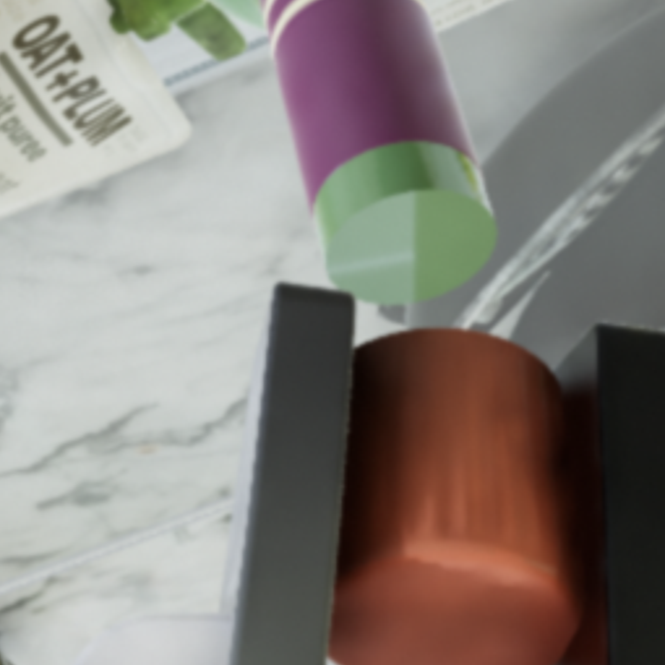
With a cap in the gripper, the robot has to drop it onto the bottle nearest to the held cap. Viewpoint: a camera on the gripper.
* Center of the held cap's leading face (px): [437, 407]
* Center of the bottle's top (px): [411, 250]
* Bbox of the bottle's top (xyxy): [324, 189, 497, 305]
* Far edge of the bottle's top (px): [425, 301]
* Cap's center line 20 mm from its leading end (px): [445, 608]
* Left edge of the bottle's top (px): [325, 274]
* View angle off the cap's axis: 53 deg
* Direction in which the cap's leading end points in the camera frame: [0.01, -0.62, 0.78]
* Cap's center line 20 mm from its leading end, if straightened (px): [492, 611]
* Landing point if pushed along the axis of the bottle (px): [378, 190]
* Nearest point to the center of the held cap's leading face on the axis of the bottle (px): [472, 462]
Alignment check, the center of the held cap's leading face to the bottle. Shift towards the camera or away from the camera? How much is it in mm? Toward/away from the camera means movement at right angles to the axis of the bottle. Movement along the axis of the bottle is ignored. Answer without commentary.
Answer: Away, 11.8 mm
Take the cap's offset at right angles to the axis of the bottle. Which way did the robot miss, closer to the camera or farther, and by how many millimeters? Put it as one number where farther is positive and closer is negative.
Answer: -11.8 mm
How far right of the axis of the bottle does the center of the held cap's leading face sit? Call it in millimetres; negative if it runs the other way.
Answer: -1.8
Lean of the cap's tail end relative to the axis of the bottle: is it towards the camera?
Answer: Yes
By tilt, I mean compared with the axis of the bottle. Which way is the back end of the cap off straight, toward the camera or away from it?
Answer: Toward the camera, by 6°.
